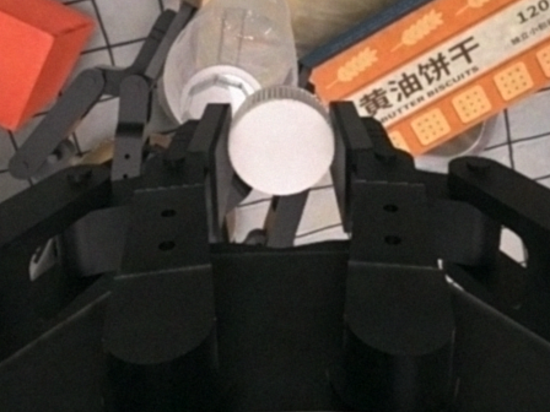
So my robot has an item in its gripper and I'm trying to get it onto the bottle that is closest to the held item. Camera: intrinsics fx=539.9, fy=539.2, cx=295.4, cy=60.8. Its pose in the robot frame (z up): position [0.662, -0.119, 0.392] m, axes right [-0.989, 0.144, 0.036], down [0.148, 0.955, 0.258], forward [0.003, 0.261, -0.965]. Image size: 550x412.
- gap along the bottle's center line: 21.3 mm
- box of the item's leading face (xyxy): [231, 83, 331, 176]
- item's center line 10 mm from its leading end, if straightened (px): [281, 145]
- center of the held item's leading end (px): [281, 131]

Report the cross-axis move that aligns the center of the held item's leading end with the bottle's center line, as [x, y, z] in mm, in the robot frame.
[21.2, 0.4, 0.0]
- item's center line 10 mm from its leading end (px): [281, 145]
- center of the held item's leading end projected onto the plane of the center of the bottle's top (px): [280, 106]

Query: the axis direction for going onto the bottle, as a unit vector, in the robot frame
[0.00, 0.00, -1.00]

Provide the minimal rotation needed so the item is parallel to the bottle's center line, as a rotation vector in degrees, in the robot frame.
[0, 0, 0]

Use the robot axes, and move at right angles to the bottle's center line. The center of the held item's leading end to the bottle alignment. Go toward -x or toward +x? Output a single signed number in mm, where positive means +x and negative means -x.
21.2

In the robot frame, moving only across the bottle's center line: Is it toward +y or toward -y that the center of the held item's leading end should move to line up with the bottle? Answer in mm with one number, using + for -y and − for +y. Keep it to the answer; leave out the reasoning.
-0.4

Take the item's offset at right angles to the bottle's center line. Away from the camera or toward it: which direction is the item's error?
Toward the camera.

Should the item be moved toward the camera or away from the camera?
away from the camera

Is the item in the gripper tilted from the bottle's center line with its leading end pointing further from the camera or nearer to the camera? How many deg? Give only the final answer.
0°

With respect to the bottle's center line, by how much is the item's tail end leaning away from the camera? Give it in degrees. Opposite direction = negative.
0
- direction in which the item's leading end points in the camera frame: [-0.03, -0.26, 0.96]
